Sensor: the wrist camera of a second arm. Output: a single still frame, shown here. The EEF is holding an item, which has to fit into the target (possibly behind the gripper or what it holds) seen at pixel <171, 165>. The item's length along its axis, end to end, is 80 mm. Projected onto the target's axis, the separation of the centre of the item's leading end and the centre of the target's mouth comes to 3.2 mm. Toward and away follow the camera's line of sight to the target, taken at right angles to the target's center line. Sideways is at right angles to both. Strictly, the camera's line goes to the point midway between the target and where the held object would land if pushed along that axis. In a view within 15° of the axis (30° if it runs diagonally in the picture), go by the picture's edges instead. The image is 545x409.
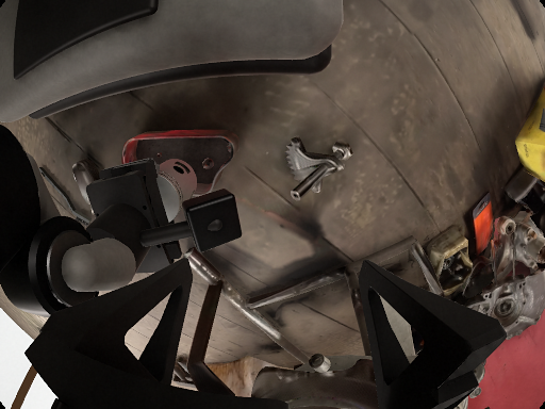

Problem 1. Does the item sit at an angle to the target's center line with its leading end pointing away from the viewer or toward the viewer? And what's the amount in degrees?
Away, 3°
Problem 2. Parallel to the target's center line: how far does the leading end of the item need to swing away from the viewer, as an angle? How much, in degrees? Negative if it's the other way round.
-3
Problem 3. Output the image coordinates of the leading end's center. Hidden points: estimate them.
x=176, y=180
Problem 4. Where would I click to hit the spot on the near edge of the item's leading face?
x=191, y=167
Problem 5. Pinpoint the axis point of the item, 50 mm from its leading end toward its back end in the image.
x=162, y=193
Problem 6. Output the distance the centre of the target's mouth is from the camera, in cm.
35.0 cm
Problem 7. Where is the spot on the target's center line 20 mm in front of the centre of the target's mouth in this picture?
x=165, y=169
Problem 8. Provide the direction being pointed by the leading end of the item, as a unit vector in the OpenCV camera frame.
[-0.01, -0.40, 0.91]
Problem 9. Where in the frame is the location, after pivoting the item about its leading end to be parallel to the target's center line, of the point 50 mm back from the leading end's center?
x=161, y=195
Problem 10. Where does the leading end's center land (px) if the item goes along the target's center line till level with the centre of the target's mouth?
x=176, y=179
